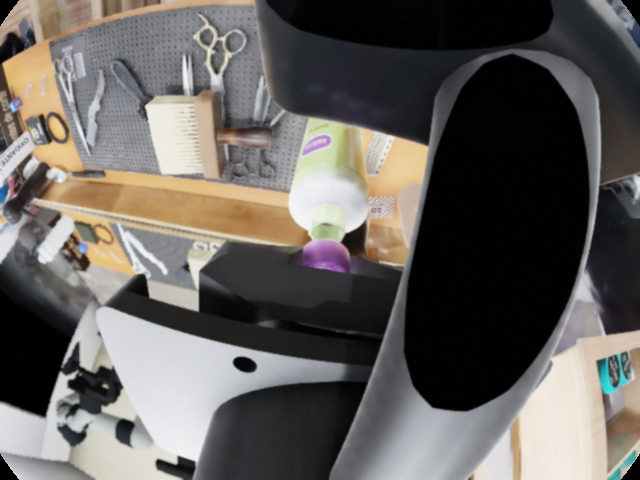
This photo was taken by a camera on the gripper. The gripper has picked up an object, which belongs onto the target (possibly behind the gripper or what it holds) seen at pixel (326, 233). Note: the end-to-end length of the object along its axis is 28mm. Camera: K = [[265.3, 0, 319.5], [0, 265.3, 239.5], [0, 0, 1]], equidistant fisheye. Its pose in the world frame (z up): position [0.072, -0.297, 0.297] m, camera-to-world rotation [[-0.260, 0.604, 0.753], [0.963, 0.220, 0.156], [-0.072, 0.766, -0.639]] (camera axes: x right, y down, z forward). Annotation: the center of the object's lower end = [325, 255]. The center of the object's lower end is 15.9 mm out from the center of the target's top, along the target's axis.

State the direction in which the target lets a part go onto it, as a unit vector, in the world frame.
[0.00, 0.00, -1.00]
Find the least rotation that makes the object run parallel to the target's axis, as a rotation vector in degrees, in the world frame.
[-1, 7, 0]
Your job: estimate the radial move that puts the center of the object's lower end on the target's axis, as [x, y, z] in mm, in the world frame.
[-0.5, 0.0, 0.0]
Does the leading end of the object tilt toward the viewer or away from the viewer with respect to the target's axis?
Away
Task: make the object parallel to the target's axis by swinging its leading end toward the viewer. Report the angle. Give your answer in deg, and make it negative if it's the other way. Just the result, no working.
7
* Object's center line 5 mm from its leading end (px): [324, 262]
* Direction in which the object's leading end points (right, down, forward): [0.06, -0.68, 0.73]
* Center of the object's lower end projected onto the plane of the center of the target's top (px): [326, 234]
